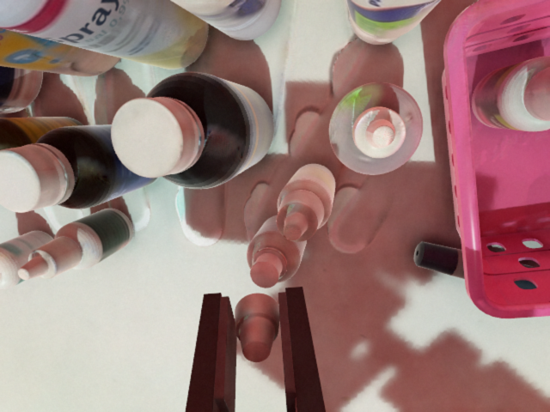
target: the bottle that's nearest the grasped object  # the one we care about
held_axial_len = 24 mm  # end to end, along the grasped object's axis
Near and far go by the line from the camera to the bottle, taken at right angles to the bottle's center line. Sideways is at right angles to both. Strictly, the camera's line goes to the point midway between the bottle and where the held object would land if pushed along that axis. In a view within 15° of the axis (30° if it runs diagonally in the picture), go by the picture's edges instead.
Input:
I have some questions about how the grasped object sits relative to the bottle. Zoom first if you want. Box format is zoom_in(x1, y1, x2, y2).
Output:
zoom_in(170, 220, 330, 380)
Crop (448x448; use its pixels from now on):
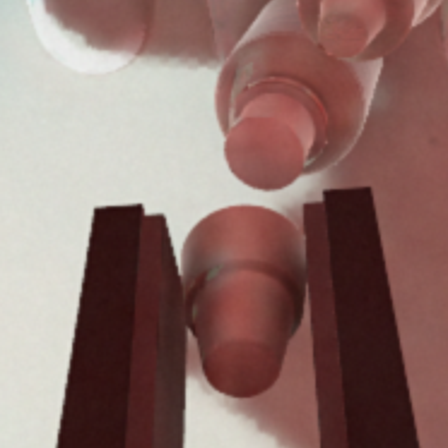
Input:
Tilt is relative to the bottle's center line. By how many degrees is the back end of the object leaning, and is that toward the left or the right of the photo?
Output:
13°, toward the right.
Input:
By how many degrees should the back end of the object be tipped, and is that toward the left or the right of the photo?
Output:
13°, toward the left.
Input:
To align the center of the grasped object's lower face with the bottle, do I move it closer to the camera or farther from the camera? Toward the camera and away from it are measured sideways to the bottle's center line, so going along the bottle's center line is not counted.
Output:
closer
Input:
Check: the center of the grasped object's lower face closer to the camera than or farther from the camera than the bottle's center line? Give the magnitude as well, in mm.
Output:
farther, 5.6 mm
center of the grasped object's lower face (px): (245, 257)
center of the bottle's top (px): (263, 154)
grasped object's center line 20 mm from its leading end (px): (242, 348)
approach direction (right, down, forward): [0.20, -0.27, 0.94]
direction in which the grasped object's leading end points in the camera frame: [-0.03, -0.31, 0.95]
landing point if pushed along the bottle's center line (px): (274, 190)
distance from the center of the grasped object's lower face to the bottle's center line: 7.1 mm
